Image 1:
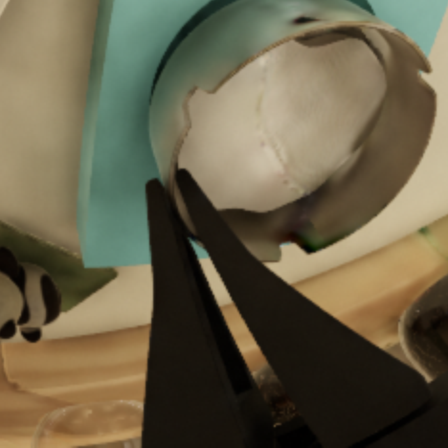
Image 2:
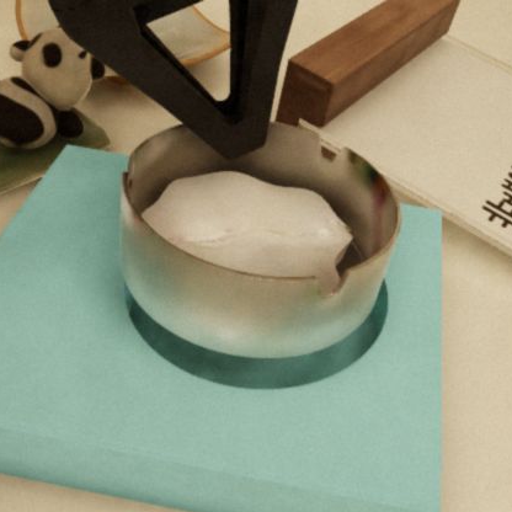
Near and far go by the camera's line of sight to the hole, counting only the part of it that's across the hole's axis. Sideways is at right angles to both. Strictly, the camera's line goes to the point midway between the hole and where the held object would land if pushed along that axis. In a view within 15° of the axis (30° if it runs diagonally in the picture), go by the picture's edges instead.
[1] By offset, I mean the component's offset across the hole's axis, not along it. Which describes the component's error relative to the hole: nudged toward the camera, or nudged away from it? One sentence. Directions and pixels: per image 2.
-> It's nudged away from the camera.

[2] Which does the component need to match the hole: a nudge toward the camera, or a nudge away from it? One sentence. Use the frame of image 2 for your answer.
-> It needs a nudge toward the camera.

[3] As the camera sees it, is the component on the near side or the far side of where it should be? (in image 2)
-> the far side

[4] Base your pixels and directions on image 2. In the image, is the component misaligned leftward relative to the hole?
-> Yes

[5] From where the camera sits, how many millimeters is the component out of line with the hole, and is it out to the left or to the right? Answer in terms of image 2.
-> 2.8 mm, to the left

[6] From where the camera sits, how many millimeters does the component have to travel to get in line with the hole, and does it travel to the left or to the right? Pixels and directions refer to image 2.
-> 2.8 mm, to the right

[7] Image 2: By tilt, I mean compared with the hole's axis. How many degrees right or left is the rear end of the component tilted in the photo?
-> 4° right.

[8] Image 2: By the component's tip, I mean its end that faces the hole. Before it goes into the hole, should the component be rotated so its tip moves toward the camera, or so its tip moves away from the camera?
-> It should be rotated so its tip moves away from the camera.

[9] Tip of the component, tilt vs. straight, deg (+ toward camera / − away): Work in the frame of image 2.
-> 3°
